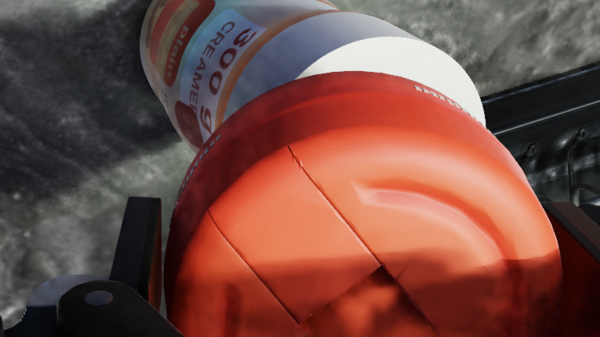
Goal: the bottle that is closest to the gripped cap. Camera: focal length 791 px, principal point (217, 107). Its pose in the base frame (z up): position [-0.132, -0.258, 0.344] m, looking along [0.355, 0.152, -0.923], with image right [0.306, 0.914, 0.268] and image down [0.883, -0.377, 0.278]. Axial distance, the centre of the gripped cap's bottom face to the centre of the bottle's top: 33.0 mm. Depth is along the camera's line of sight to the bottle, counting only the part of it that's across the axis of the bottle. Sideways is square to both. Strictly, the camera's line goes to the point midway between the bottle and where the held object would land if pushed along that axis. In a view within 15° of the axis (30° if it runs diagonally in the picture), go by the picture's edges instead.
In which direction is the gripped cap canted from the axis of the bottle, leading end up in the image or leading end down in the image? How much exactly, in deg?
up, 12°
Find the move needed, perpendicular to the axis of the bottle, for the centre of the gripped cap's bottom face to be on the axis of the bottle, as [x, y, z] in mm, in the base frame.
[5.3, 23.3, 0.0]
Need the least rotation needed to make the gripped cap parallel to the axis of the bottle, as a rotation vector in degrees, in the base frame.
[-15, 2, 0]
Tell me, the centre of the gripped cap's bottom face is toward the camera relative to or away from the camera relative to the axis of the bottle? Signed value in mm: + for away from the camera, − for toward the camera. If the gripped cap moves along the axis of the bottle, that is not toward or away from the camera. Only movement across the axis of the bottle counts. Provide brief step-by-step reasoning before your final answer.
Leading end at (340, 237), bottle at (373, 164)
Gap along the axis ≈ 33.0 mm
Pushed straight on, it lands at (286, 181)
Its miss has a component of 52.4 px toward the camera
Scale that way ≈ 3.35 px/mm
Offset = 52.4 / 3.35 = 15.6 mm
Final answer: -15.6
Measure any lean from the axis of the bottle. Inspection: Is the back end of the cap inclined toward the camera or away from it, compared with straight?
The back end is inclined 9° toward the camera.
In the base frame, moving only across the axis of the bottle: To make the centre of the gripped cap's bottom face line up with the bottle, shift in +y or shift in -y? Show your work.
Move down in the image ≈ -18.1 mm, along [0.47, -0.88, 0.00]
Move away from the camera ≈ 15.7 mm, along [0.88, 0.47, 0.00]
y: -18.1 × -0.88 + 15.7 × 0.47 = 23.3 mm
Final answer: +y
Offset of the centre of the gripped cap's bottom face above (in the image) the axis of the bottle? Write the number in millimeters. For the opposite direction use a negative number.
-18.1
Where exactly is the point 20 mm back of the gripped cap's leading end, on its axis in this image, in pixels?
(356, 288)
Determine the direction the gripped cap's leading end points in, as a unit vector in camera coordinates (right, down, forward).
[-0.01, -0.33, 0.94]
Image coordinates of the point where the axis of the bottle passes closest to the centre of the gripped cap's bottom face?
(439, 215)
